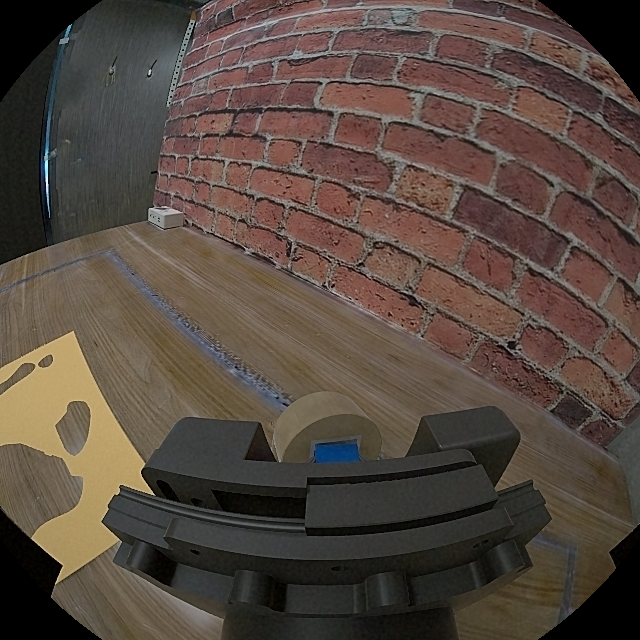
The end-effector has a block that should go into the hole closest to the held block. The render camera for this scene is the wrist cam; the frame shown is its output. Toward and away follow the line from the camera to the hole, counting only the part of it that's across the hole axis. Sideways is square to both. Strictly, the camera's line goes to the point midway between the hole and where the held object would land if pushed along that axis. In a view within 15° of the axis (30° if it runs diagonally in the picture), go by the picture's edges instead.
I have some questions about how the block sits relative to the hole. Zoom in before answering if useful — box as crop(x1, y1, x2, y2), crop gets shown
crop(300, 410, 400, 510)
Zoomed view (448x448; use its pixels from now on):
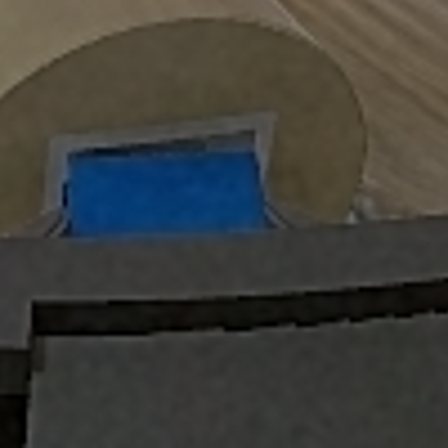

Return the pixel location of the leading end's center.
(164, 218)

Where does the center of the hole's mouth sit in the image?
(154, 217)

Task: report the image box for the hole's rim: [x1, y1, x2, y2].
[52, 128, 257, 299]

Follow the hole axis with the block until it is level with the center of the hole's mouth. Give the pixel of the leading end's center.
(153, 199)

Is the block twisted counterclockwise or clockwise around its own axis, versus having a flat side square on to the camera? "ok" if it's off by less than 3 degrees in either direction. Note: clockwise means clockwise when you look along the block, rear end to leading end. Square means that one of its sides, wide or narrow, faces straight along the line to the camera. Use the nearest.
ok

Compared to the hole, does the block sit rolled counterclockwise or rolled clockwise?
counterclockwise

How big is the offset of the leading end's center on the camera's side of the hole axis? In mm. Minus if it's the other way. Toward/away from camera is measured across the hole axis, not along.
+3.3
